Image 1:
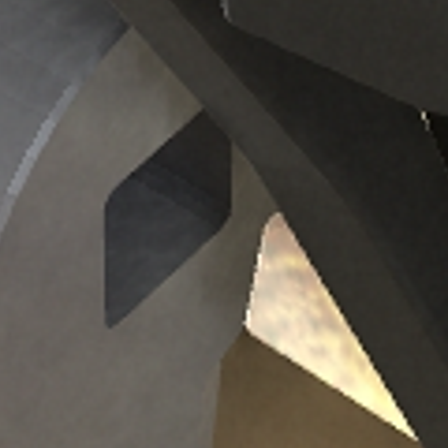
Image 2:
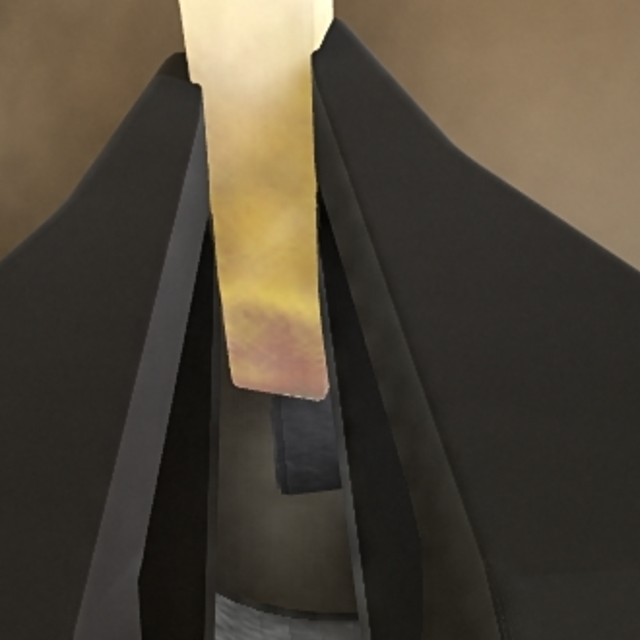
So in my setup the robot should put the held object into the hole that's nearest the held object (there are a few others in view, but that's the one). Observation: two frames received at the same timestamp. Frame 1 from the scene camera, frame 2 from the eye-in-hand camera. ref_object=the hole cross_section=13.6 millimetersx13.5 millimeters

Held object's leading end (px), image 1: (288, 248)
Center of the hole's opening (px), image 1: (168, 209)
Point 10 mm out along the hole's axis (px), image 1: (285, 277)
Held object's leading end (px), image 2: (288, 366)
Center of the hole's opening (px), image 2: (342, 435)
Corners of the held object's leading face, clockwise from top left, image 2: (253, 330), (340, 335), (327, 405), (234, 399)
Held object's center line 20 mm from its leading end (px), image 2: (276, 192)
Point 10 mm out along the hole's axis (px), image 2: (338, 357)
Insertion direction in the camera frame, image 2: [0.05, 0.82, 0.56]
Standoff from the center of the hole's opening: 0.67 cm
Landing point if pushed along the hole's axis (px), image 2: (293, 417)
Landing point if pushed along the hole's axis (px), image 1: (211, 203)
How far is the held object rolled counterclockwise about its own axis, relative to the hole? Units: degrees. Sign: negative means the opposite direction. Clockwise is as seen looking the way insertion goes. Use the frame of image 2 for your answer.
-13
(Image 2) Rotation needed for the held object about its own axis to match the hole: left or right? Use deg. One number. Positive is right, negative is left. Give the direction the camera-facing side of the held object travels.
+13
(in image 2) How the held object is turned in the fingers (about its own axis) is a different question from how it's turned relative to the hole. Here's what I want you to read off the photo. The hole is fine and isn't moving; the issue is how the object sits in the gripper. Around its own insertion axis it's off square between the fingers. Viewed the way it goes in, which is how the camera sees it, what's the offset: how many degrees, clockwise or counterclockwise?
11 degrees clockwise
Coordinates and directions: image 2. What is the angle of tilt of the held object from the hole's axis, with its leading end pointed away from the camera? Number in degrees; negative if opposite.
-1
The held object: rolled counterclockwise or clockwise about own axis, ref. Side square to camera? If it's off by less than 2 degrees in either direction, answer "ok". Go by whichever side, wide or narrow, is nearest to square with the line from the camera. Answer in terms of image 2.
Clockwise
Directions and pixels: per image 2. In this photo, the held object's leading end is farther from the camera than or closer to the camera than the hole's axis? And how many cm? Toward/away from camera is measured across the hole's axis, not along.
0.29 cm farther
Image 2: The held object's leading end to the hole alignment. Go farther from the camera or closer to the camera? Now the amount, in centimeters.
0.29 cm closer
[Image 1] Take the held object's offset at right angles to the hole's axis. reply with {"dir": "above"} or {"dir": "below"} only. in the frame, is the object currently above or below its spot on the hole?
{"dir": "above"}
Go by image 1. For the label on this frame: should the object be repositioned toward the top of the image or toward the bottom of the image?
Bottom
